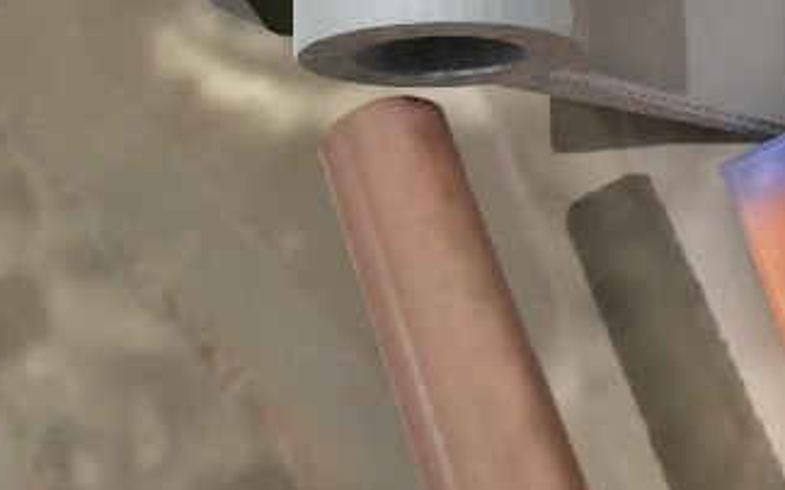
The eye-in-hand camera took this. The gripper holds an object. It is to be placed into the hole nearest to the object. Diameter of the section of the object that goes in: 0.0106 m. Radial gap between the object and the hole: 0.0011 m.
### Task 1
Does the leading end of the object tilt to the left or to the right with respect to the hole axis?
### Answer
left
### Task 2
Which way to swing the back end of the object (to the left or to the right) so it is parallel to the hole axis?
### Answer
left
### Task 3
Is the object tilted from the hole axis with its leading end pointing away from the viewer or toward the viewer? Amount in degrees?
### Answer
14° away
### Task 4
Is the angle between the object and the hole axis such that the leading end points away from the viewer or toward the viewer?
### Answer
away
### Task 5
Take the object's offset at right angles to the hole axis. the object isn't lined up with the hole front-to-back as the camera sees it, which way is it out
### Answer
back, away from the camera
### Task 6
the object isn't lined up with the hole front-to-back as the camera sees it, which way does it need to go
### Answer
forward, toward the camera
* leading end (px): [377, 121]
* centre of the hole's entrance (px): [441, 57]
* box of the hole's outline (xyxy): [354, 36, 527, 76]
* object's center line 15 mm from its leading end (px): [440, 301]
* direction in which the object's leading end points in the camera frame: [-0.36, -0.85, 0.40]
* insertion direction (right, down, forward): [-0.05, -0.97, 0.23]
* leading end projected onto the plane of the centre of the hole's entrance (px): [377, 67]
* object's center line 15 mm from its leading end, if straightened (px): [381, 322]
